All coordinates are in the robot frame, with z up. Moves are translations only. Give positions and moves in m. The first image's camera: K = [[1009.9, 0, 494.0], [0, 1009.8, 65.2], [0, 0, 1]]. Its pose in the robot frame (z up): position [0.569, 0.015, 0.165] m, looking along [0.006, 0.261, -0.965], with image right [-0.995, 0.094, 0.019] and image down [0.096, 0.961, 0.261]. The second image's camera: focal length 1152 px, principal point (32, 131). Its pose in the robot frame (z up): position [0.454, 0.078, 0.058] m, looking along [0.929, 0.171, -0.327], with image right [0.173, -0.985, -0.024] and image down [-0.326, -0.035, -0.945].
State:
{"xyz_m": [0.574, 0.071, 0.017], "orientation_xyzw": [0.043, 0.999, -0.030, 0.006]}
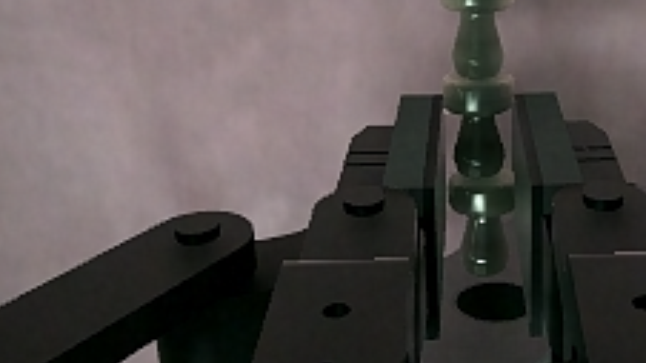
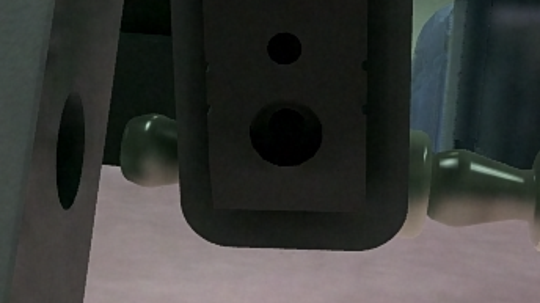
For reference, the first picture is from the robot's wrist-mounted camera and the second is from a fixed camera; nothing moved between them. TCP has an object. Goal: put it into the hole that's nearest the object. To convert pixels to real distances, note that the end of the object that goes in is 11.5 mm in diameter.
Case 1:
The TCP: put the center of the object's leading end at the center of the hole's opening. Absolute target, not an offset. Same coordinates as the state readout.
[0.573, 0.077, 0.017]

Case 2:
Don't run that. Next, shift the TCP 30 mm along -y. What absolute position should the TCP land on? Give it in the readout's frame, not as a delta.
[0.574, 0.041, 0.017]
